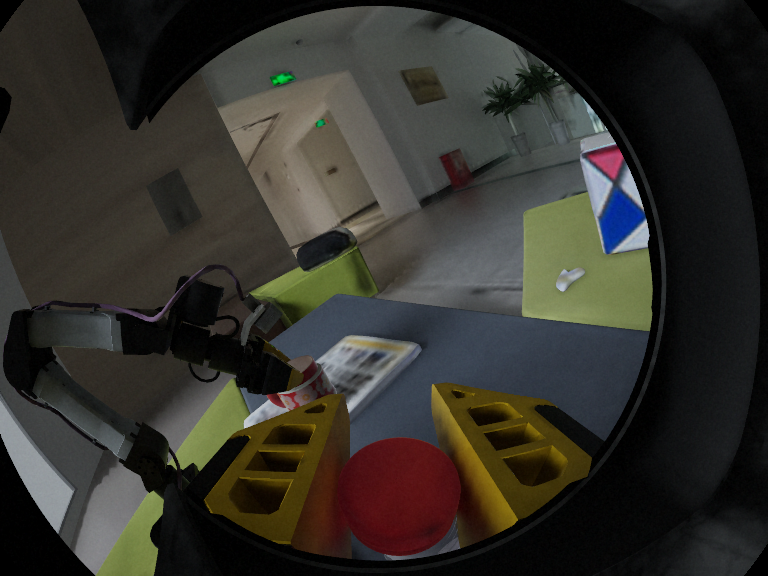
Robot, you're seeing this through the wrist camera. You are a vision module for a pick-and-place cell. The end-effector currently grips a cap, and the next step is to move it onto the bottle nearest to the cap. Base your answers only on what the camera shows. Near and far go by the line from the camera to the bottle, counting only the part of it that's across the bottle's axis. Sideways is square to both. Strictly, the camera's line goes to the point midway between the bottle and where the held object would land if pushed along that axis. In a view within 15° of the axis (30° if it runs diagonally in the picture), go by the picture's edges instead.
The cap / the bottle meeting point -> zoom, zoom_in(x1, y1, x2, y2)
zoom_in(320, 406, 490, 576)
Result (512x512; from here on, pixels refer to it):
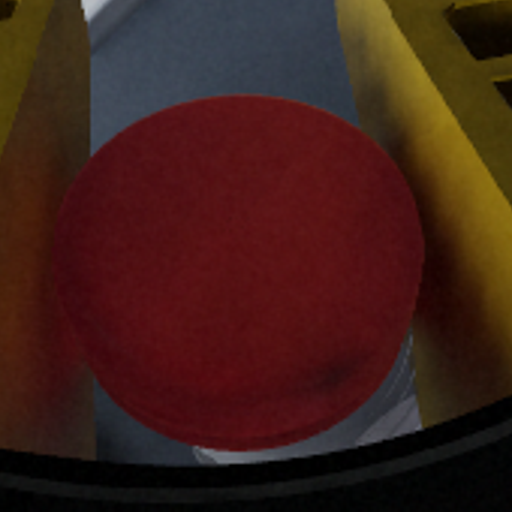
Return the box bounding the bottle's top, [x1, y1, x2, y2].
[148, 220, 409, 457]
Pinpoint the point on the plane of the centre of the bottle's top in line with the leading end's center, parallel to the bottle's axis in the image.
(271,333)
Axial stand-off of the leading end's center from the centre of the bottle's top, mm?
7.1 mm
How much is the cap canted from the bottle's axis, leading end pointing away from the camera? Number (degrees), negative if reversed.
+18.2
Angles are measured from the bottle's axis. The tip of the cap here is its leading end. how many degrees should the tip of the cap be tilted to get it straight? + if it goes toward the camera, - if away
+18.2°
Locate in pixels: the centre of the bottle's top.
(272,333)
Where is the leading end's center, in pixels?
(242,305)
